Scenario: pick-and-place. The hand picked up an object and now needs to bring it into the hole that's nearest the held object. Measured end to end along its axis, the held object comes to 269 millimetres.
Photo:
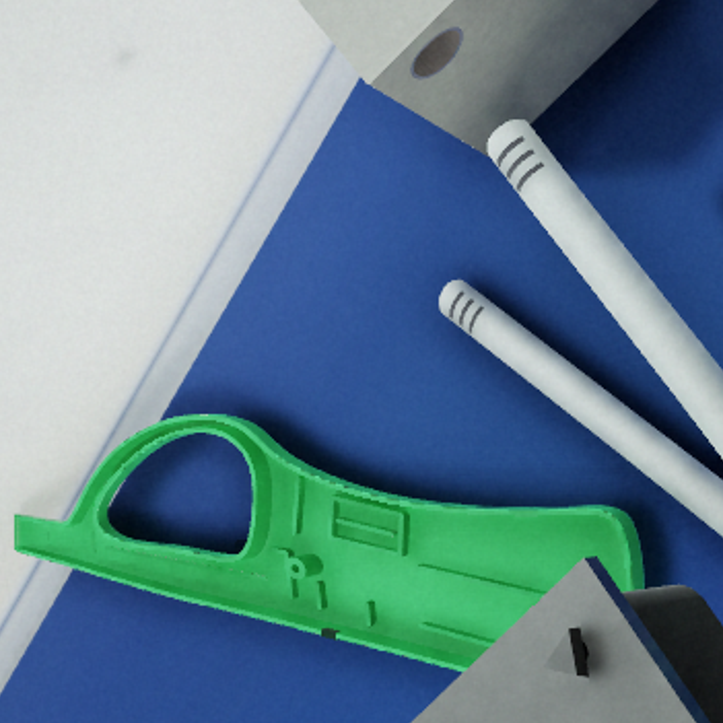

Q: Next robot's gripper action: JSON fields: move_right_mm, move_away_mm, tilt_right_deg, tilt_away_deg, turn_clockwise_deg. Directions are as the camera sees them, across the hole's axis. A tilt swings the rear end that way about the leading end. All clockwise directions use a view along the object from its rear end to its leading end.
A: {"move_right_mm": 0.1, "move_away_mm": -3.5, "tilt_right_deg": 1, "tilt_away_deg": 1, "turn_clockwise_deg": 0}
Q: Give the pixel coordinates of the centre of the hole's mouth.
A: (437, 53)
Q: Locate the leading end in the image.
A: (503, 133)
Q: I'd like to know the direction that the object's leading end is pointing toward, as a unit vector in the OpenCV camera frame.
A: [-0.62, -0.76, 0.21]
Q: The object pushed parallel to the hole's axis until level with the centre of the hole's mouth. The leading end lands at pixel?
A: (444, 63)
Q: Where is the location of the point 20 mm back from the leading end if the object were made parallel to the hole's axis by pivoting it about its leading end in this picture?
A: (582, 226)
